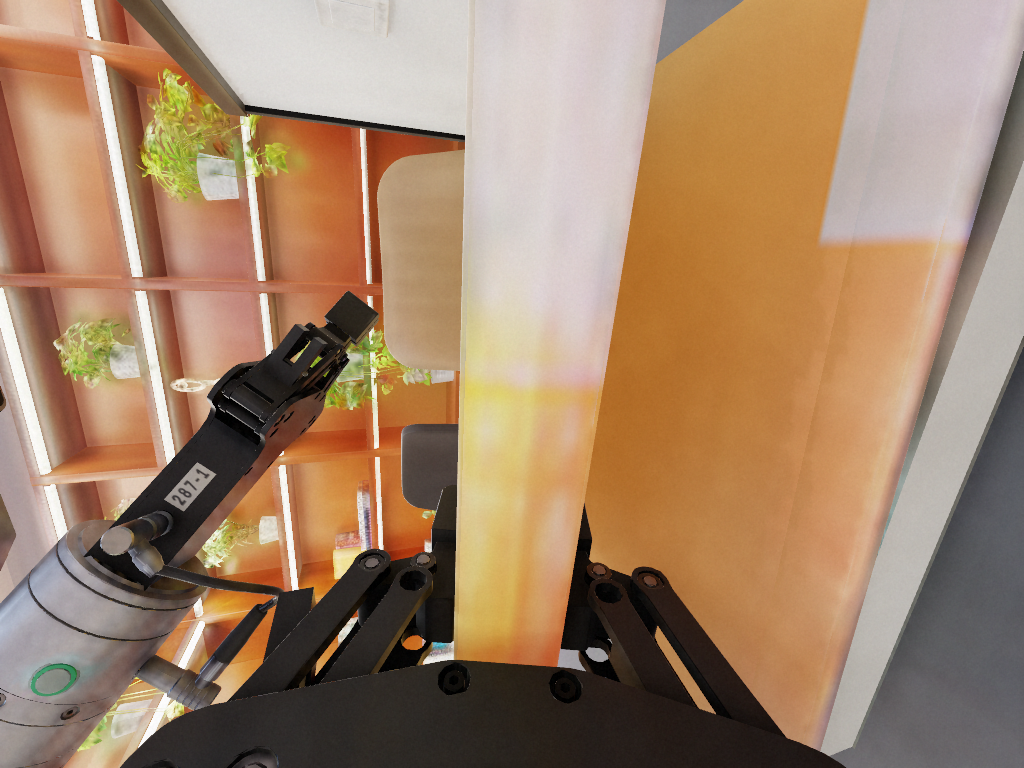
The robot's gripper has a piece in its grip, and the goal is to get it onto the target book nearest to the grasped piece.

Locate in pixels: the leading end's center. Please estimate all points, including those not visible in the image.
(545, 415)
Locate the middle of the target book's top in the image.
(649, 387)
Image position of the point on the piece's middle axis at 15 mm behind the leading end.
(501, 412)
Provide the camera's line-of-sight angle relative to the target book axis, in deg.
55
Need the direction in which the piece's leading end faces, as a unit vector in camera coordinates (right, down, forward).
[1.00, 0.07, 0.01]
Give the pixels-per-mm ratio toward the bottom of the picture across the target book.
2.8
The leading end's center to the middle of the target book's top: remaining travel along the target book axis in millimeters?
40.6 mm
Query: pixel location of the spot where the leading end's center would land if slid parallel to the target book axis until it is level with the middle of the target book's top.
(648, 408)
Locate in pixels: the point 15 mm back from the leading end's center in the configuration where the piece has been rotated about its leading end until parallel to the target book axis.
(502, 418)
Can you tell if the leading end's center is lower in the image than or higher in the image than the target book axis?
Lower
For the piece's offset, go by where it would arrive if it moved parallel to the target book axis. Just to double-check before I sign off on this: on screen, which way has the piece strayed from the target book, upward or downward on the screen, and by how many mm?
Downward, 7.4 mm
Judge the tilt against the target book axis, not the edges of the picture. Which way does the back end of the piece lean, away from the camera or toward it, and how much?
Away from the camera, 16 degrees.
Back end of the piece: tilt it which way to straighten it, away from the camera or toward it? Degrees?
Toward the camera, 16°
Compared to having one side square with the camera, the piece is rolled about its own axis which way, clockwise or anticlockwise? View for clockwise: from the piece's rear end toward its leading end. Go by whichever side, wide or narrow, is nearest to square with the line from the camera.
Clockwise
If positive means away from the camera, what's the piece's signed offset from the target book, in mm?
+1.8 mm
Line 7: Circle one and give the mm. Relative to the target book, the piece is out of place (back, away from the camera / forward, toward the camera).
Back, away from the camera, 1.8 mm
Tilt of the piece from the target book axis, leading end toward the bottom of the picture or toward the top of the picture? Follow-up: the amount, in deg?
7° down
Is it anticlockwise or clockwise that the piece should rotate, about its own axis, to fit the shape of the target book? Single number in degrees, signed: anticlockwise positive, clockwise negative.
8
